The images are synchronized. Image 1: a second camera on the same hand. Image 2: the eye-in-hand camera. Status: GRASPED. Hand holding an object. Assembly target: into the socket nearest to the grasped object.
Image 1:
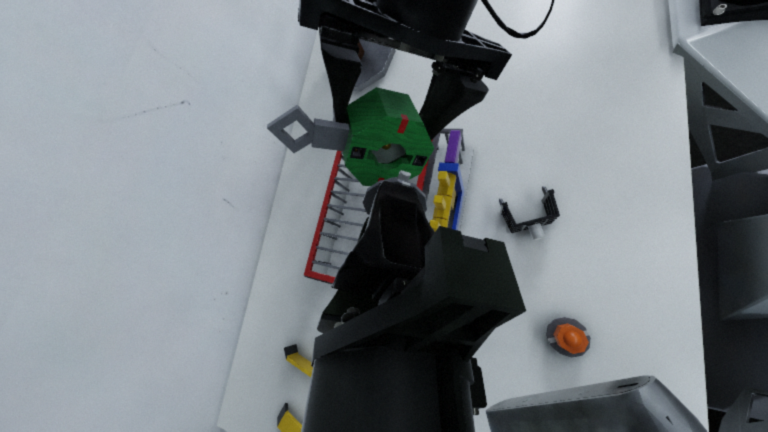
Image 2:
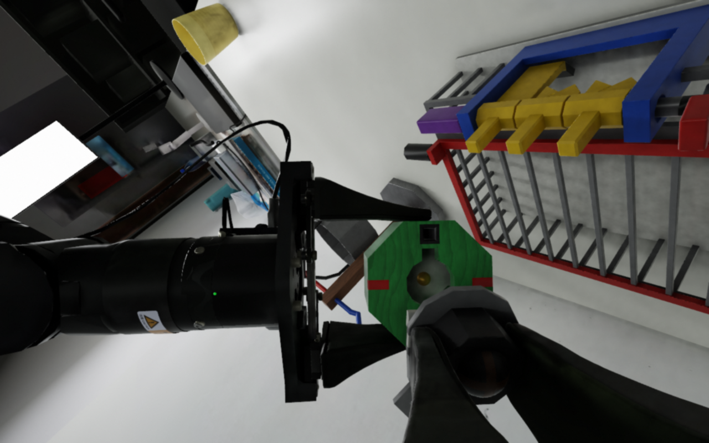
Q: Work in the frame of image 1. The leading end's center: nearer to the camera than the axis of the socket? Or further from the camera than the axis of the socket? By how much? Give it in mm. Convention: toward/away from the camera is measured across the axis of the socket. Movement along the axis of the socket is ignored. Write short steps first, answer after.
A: Image 1: leading end at (396,189), socket at (390,156)
Image 2: leading end at (448,314), socket at (430,283)
Let g be the gap along the axis, d the offset away from image 1's camera, and s the offset to the right in image 1
s ≈ -3.2 mm
In image 1 it looks 21.5 mm out along the axis: 0.67 g + 0.74 d + 0.01 s = 21.5
In image 2 it looks 6.1 mm across the axis (down is positive): -0.93 d - 0.37 s = 6.1
Solving: g = 38.0 mm, d = -5.3 mm
Final answer: 5.3 mm nearer

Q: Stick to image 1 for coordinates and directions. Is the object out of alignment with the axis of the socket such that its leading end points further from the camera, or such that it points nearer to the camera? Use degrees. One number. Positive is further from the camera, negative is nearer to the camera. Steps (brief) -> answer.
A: Leading end at (396,189)
10 mm back along its center line: (395,199)
If it were straight, that would be at (400,200)
The difference has a component of 1.5 px nearer to the camera
At about 0.96 px/mm, that's 1.5 / 0.96 = 1.6 mm
Its rear end leans asin(1.6 / 10) = 9° that way, so its leading end points further from the camera
Final answer: 9

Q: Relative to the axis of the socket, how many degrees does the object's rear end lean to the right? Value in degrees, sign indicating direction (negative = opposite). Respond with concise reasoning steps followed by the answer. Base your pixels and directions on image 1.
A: Leading end at (396,189)
10 mm back along its center line: (395,199)
If it were straight, that would be at (400,200)
The difference has a component of 4.3 px to the left
At about 1.53 px/mm, that's 4.3 / 1.53 = 2.8 mm
Its rear end leans asin(2.8 / 10) = 16° that way, so its leading end points to the right
Final answer: -16

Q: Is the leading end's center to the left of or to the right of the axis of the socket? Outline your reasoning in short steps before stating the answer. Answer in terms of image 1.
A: Leading end at (396,189), socket at (390,156)
Gap along the axis ≈ 38.2 mm
Pushed straight in, it lands at (384,153)
Its miss has a component of 4.2 px to the left
Scale that way ≈ 1.3 px/mm
Offset = 4.2 / 1.3 = 3.2 mm
Final answer: Left
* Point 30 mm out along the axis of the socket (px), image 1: (399,184)
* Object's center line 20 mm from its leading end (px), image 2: (467,346)
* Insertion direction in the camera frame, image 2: [-0.02, 0.02, 1.00]
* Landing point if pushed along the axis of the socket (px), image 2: (425,294)

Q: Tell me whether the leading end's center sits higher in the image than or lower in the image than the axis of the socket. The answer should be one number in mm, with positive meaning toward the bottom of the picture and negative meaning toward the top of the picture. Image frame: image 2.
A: 5.7
